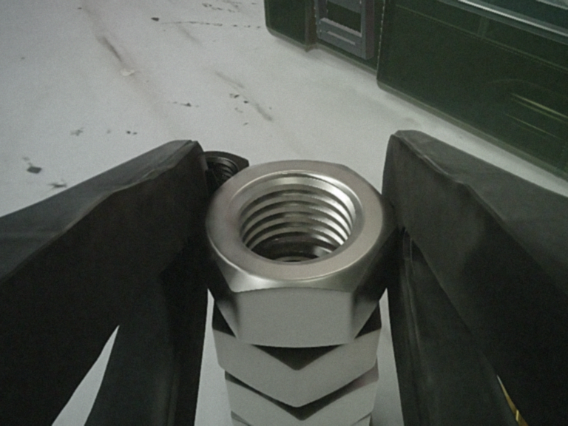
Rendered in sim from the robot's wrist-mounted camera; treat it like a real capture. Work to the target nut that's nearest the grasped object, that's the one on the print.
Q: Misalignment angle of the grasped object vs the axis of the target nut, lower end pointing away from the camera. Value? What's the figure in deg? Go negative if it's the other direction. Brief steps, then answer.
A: Lower end at (297, 277)
10 mm back along its center line: (294, 225)
If it were straight, that would be at (296, 225)
The difference has a component of 0.1 px further from the camera
At about 5.42 px/mm, that's 0.1 / 5.42 = 0.0 mm
Its top leans asin(0.0 / 10) = 0° that way
=> 0
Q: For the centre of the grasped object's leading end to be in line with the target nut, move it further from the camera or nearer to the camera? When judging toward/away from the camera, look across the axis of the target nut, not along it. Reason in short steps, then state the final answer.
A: Lower end at (297, 277), target nut at (294, 281)
Gap along the axis ≈ 2.7 mm
Pushed straight on, it lands at (297, 290)
Its miss has a component of 8.5 px nearer to the camera
Scale that way ≈ 5.36 px/mm
Offset = 8.5 / 5.36 = 1.6 mm
=> Further
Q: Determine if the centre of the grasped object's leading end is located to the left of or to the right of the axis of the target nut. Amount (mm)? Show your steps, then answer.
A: Lower end at (297, 277), target nut at (294, 281)
Gap along the axis ≈ 2.7 mm
Pushed straight on, it lands at (297, 290)
Its miss has a component of 2.2 px to the right
Scale that way ≈ 6.99 px/mm
Offset = 2.2 / 6.99 = 0.3 mm
=> Right, 0.3 mm
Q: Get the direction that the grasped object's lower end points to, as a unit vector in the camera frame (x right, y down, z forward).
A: [0.04, 0.74, 0.67]
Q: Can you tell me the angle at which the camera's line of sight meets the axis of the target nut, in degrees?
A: 41 degrees
